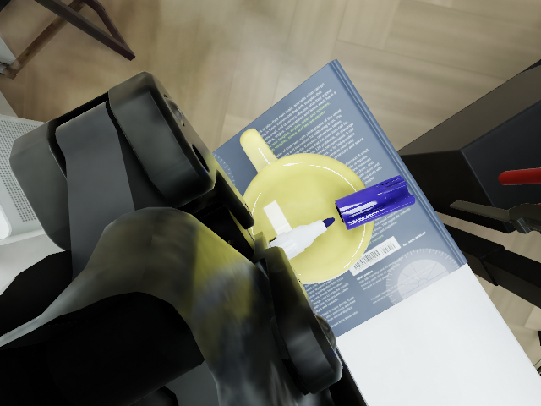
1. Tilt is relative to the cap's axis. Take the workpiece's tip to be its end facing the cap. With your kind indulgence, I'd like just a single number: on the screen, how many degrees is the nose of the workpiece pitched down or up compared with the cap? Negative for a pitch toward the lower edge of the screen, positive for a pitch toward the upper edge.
+8°
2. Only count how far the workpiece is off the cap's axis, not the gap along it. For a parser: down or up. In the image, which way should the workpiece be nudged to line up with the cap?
up
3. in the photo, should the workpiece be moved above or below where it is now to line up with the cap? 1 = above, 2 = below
1
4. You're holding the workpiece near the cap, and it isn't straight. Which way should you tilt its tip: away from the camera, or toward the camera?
toward
